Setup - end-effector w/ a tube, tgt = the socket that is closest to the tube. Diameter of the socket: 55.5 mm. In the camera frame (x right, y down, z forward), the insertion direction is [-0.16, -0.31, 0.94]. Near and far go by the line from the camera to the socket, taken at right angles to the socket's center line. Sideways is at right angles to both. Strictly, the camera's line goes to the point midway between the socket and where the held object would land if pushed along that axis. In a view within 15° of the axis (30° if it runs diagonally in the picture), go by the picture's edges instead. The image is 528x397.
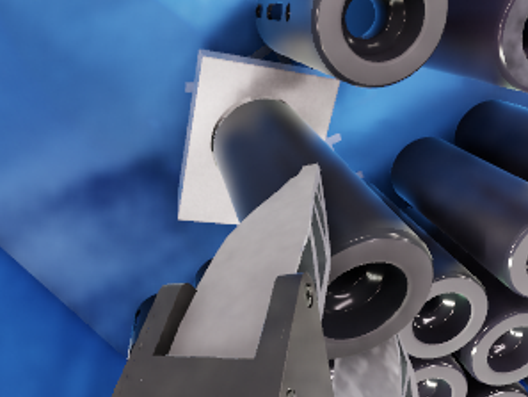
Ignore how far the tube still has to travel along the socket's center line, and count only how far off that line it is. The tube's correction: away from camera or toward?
Away from the camera.
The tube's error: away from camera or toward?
Toward the camera.
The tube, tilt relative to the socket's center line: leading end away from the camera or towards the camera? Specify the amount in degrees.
Towards, 9.0°
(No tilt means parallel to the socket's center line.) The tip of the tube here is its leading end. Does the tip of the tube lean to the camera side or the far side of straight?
It leans to the camera side, by 9.0°.
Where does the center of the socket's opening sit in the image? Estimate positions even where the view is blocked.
(259, 143)
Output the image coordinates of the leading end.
(259, 142)
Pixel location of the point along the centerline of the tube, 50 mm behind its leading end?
(290, 192)
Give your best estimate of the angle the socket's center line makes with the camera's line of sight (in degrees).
22.0°
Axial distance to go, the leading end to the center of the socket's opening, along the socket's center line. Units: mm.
Can't tell exactly at this size: roughly 0 to 11 mm. A closer look would settle it.
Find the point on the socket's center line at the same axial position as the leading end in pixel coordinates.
(261, 147)
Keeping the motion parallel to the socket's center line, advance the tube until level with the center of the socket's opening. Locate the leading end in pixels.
(257, 138)
